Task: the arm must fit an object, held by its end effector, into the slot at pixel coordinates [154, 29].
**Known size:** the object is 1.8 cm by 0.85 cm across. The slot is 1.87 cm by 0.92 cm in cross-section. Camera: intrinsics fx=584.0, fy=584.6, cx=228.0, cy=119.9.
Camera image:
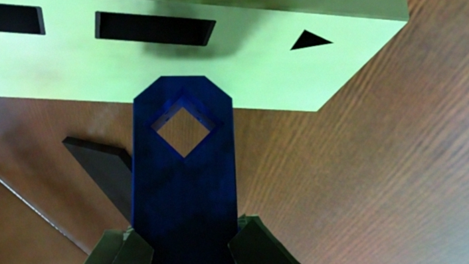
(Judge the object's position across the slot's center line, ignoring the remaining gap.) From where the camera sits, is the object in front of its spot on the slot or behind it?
behind

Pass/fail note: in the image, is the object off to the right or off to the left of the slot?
Off to the right

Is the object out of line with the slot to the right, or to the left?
right

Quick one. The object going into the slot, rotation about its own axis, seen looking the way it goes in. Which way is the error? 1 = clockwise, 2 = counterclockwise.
2

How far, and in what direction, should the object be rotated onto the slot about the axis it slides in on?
7.6 degrees clockwise
